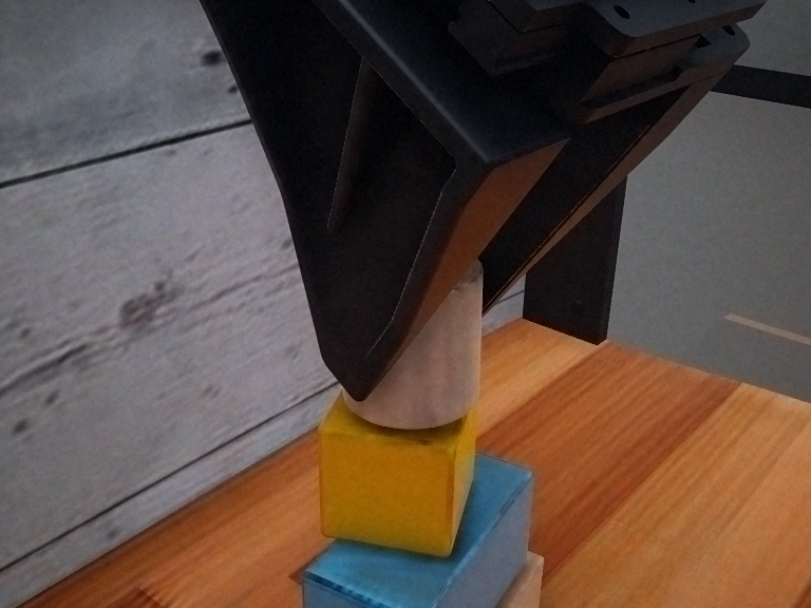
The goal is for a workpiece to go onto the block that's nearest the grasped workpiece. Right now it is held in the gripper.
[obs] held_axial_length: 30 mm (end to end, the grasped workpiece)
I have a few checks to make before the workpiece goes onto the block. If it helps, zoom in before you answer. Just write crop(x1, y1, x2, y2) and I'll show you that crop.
crop(190, 248, 550, 608)
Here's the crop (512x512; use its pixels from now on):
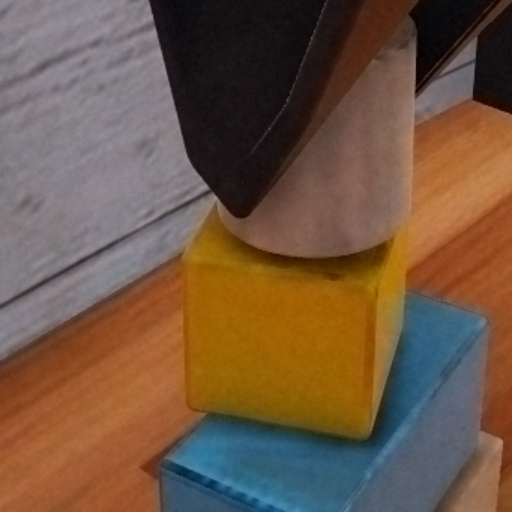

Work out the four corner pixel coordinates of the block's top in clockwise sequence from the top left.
[237, 156], [412, 180], [376, 285], [178, 254]

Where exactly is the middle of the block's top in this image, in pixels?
[301, 215]

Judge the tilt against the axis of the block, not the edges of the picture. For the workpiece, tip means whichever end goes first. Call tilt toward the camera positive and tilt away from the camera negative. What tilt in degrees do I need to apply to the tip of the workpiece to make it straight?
-1.6°

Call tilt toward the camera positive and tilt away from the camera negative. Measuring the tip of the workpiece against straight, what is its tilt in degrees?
+1.6°

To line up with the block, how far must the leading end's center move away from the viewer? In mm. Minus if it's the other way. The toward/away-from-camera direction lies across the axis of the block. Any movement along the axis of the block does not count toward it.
1.3

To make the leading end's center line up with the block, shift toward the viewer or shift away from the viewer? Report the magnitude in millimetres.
1.3 mm away

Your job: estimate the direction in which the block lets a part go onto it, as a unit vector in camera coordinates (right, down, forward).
[-0.02, 0.90, 0.44]

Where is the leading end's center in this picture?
[314, 208]

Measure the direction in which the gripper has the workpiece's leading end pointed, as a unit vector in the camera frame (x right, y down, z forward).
[0.01, 0.91, 0.42]

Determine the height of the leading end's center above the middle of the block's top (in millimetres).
2.1

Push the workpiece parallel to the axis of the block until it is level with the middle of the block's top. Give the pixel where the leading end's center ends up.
[314, 220]
